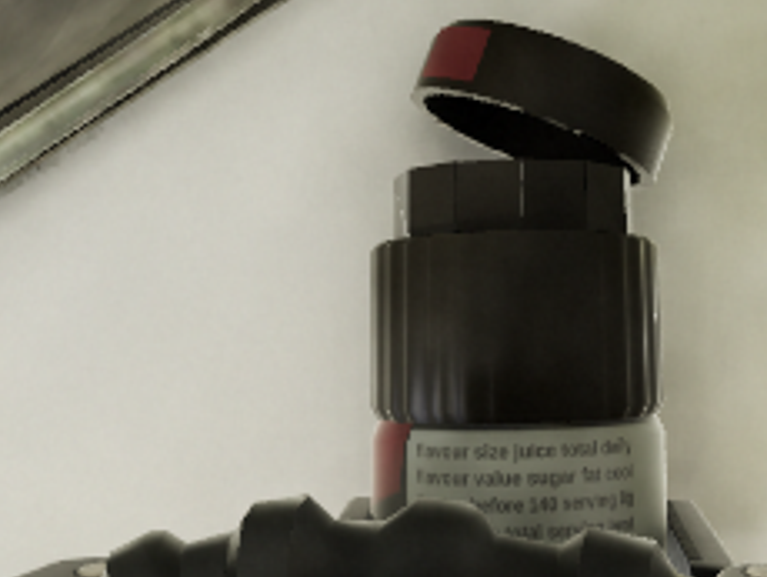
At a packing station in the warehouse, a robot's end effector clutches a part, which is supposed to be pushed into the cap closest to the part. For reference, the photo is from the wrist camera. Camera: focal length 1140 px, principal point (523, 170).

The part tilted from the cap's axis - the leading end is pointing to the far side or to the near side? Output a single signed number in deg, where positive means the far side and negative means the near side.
0
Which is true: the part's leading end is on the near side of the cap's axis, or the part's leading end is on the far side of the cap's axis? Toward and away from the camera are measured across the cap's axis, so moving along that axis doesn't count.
Near side
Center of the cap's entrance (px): (530, 142)
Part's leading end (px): (512, 177)
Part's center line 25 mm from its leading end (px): (516, 344)
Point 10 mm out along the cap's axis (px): (509, 199)
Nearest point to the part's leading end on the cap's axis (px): (513, 187)
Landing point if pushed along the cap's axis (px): (531, 129)
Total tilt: 21°
